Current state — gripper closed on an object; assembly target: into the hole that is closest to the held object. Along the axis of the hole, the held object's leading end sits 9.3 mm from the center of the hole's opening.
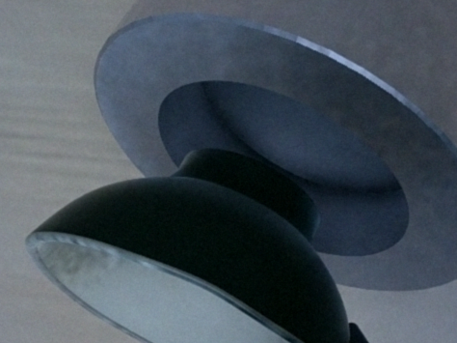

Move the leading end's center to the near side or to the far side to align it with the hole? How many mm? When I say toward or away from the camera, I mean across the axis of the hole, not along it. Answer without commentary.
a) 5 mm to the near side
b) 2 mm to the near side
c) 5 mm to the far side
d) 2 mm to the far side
c
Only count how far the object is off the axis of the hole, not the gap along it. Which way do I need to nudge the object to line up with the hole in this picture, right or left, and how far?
Right, 4 mm
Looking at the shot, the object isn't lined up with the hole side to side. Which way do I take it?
Right
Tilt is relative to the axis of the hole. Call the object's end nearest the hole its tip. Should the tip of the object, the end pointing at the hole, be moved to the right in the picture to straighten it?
Yes
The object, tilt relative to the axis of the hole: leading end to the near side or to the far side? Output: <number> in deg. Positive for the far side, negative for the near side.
-3
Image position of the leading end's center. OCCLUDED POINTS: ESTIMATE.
[250, 193]
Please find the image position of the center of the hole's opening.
[278, 178]
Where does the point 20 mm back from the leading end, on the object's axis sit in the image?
[213, 269]
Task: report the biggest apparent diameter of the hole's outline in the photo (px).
275
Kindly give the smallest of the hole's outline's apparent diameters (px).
133
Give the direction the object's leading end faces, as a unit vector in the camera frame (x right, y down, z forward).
[0.40, -0.83, 0.39]
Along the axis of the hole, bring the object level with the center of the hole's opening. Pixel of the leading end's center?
[268, 162]
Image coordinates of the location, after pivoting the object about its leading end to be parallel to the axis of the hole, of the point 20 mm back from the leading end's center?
[211, 266]
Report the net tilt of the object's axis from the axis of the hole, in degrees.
4
